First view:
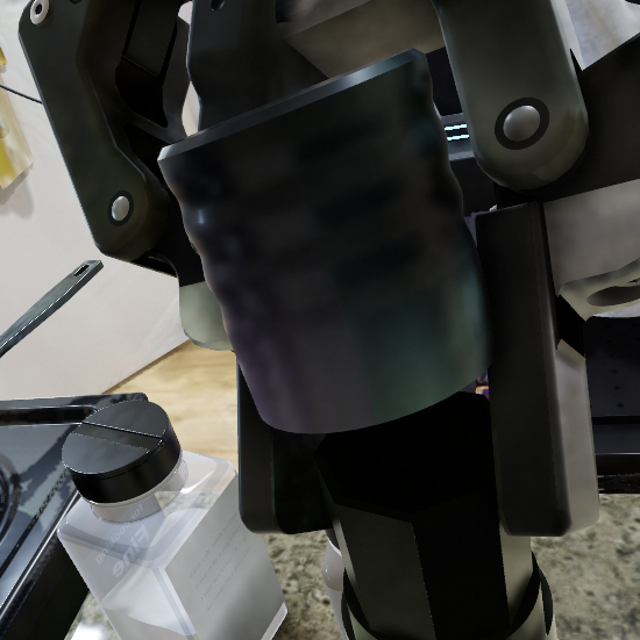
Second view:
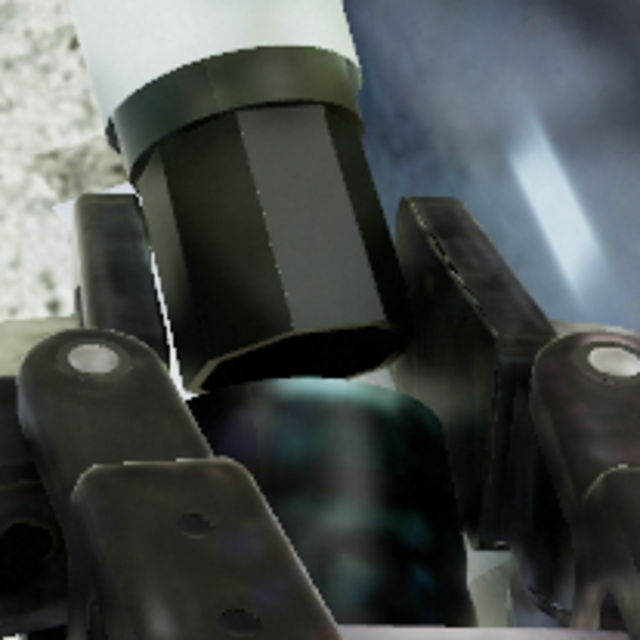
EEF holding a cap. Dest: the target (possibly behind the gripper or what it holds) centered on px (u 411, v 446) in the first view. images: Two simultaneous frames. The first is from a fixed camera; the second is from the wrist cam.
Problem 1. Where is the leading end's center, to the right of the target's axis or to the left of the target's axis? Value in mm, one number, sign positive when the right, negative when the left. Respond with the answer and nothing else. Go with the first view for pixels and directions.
-2.7
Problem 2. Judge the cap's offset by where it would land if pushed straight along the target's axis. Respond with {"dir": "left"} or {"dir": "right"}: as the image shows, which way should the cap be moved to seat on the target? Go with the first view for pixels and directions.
{"dir": "right"}
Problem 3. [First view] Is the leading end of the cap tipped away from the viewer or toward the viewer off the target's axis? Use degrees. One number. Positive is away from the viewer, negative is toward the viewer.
-13
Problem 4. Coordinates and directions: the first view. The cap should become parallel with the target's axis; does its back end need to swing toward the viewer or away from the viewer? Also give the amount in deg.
toward, 13°
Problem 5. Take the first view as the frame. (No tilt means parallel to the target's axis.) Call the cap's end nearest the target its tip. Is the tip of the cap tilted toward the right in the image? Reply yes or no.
yes
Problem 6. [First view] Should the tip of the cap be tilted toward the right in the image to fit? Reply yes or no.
no
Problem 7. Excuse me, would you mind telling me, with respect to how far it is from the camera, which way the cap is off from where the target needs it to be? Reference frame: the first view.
Too far from the camera
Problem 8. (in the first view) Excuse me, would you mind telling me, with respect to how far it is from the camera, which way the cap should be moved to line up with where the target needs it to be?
Nearer the camera
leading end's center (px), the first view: (373, 369)
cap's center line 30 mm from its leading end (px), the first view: (296, 134)
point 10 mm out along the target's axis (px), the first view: (399, 384)
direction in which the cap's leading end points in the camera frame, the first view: [0.35, 0.87, 0.33]
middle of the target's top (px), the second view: (301, 364)
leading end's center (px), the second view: (288, 447)
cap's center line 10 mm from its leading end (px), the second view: (299, 544)
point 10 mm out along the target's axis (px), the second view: (326, 457)
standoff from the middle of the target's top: 9.2 mm
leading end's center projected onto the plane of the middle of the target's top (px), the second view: (266, 360)
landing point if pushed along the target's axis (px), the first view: (385, 425)
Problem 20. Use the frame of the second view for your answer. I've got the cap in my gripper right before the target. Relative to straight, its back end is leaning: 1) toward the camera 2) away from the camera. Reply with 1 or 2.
1
